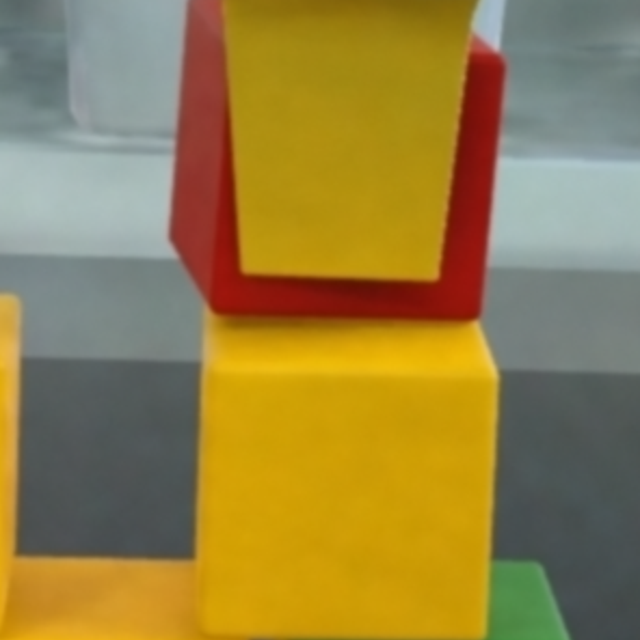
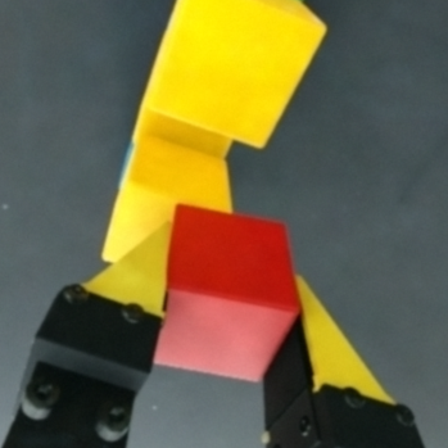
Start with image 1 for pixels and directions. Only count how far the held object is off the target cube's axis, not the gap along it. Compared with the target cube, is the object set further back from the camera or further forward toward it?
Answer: Further back

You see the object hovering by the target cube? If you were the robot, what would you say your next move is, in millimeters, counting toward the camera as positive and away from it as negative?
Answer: +15.5 mm

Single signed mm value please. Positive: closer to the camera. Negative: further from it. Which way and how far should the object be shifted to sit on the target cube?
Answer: 15.5

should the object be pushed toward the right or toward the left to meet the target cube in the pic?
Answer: toward the right

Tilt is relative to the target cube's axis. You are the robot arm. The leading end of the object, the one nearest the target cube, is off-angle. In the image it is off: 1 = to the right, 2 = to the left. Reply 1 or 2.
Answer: 2

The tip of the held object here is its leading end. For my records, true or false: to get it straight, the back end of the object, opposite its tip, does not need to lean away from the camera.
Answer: False

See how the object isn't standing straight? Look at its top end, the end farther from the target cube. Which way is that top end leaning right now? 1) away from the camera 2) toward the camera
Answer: 2
